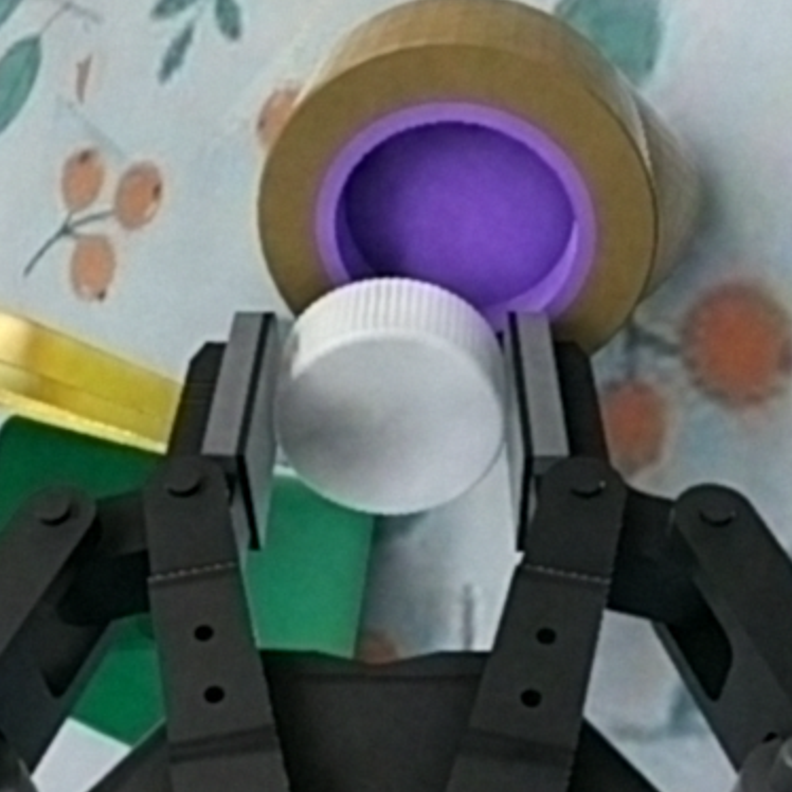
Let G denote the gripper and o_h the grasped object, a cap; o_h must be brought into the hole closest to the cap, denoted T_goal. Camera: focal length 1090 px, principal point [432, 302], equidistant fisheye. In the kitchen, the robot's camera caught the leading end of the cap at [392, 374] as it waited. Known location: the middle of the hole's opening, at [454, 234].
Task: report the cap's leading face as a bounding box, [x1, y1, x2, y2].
[281, 278, 504, 459]
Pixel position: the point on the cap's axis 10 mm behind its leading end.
[390, 407]
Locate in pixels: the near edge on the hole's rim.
[478, 123]
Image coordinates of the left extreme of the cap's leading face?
[281, 357]
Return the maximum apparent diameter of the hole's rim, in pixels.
243
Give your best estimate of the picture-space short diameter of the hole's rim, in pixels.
214
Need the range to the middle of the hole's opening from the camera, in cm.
18.5 cm
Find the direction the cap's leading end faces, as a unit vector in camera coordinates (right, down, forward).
[0.00, -0.53, 0.85]
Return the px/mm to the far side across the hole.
5.2
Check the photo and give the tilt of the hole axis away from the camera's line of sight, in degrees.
28
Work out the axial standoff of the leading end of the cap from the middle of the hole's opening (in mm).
2.5
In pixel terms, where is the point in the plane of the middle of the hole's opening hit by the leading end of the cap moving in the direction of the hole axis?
[394, 366]
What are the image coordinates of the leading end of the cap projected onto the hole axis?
[453, 241]
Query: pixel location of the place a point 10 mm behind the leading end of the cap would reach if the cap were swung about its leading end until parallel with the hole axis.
[385, 406]
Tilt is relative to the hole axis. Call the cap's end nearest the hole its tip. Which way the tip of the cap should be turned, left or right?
It should be turned to the right.
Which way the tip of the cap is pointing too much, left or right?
It points too much to the left.
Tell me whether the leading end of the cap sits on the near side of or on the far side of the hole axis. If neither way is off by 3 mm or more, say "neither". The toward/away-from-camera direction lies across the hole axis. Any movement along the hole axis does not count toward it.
far side
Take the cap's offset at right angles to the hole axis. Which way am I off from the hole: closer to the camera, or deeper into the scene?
Deeper into the scene.
